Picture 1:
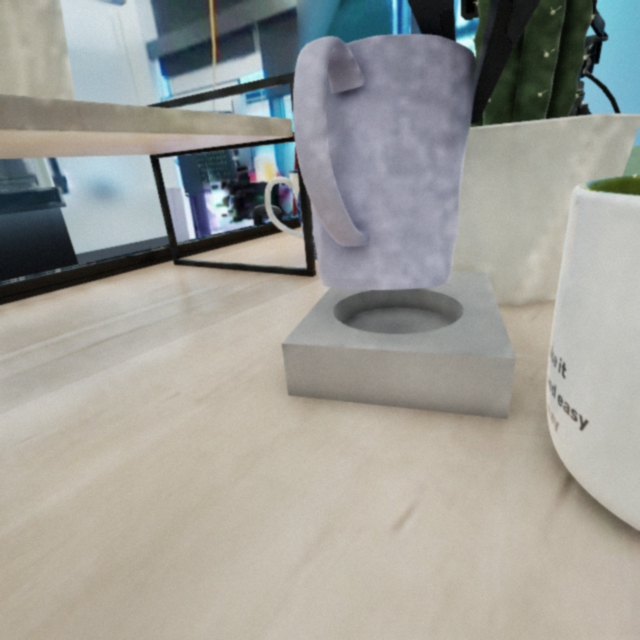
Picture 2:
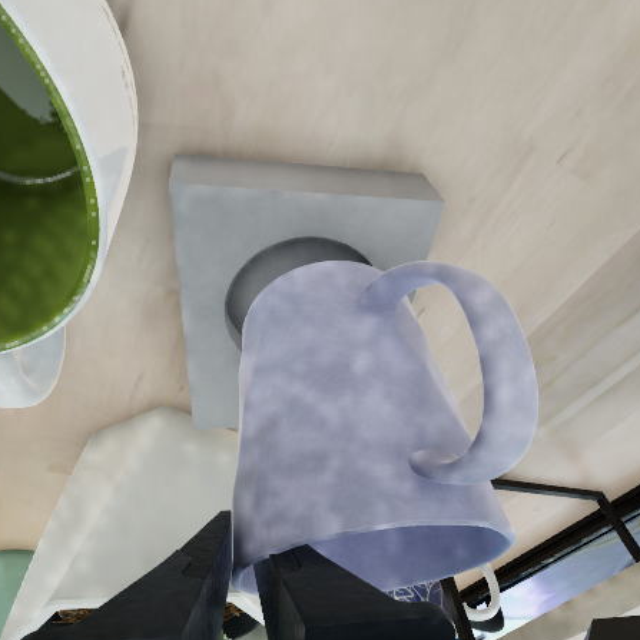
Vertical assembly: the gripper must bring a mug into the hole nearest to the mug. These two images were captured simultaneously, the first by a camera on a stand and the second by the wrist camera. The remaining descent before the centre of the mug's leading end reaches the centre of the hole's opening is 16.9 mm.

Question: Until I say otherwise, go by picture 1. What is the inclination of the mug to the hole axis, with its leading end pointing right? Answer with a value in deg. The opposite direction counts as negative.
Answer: -0.7
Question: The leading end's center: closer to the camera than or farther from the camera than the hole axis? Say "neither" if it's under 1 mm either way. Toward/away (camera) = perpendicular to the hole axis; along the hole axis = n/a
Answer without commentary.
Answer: Closer
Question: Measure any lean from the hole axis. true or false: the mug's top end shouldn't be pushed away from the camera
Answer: true
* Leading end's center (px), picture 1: (383, 281)
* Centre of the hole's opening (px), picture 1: (396, 307)
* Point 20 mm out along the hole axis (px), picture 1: (396, 273)
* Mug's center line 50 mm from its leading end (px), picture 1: (383, 185)
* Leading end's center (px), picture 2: (325, 326)
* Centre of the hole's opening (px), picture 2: (305, 314)
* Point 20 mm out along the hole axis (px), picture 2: (310, 341)
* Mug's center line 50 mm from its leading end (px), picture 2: (344, 428)
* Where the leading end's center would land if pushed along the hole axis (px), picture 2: (320, 304)
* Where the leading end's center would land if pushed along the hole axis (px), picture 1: (384, 310)
